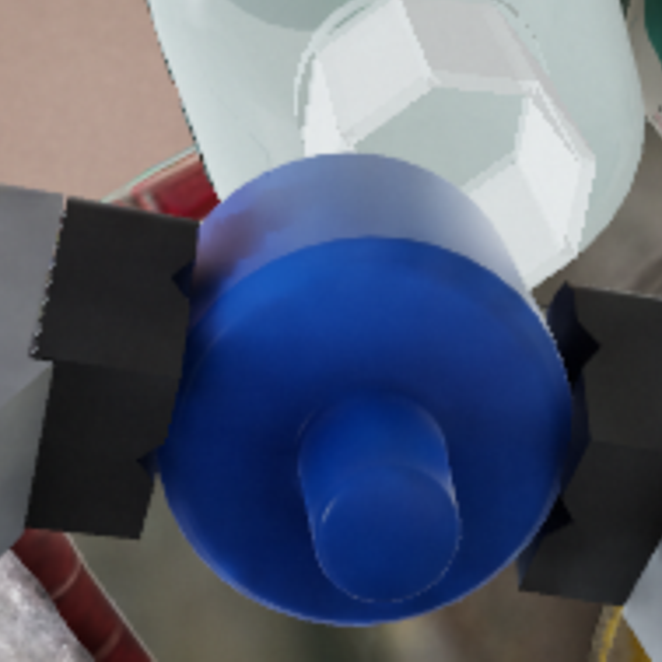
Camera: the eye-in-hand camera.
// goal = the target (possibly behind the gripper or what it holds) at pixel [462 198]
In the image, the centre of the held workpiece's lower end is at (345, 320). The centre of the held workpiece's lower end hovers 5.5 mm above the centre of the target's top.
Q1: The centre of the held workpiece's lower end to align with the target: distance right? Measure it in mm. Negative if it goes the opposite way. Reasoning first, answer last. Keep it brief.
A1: Leading end at (345, 320), target at (462, 198)
Gap along the axis ≈ 5.5 mm
Pushed straight on, it lands at (338, 288)
Its miss has a component of 144.9 px left
Scale that way ≈ 11.9 px/mm
Offset = 144.9 / 11.9 = 12.2 mm
=> 12.2
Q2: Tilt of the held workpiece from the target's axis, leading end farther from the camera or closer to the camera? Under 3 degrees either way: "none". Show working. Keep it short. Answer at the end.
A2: If it were straight, the held workpiece would be seen about 30° from end-on
It's seen about 21° from end-on
Its back end leans 30 - 21 = 9° closer to the camera, so its leading end points farther from the camera
=> Farther
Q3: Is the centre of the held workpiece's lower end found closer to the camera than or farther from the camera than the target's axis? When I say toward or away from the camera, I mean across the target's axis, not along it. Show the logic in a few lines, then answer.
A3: Leading end at (345, 320), target at (462, 198)
Gap along the axis ≈ 5.5 mm
Pushed straight on, it lands at (338, 288)
Its miss has a component of 50.4 px farther from the camera
Scale that way ≈ 10.53 px/mm
Offset = 50.4 / 10.53 = 4.8 mm
=> Farther
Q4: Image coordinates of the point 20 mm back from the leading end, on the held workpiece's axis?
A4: (364, 419)
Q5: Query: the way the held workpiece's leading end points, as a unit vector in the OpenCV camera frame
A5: [-0.14, -0.23, 0.96]
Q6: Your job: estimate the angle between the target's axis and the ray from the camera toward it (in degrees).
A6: 27
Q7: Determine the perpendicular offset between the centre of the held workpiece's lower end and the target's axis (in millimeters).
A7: 13.1
